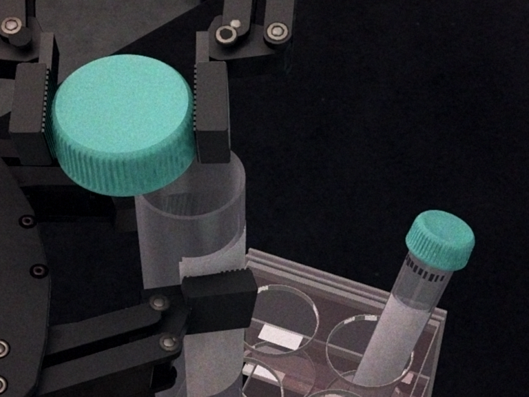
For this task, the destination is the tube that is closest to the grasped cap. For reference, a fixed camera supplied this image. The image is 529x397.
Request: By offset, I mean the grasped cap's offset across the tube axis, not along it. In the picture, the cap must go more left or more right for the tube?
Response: More right
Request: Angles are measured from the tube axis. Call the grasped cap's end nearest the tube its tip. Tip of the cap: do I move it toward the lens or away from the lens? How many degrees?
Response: Toward the lens, 3.4°
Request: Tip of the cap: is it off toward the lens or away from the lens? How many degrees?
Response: Away from the lens, 3.4°
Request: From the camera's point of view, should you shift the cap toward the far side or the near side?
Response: The far side
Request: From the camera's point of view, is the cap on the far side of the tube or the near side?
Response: The near side
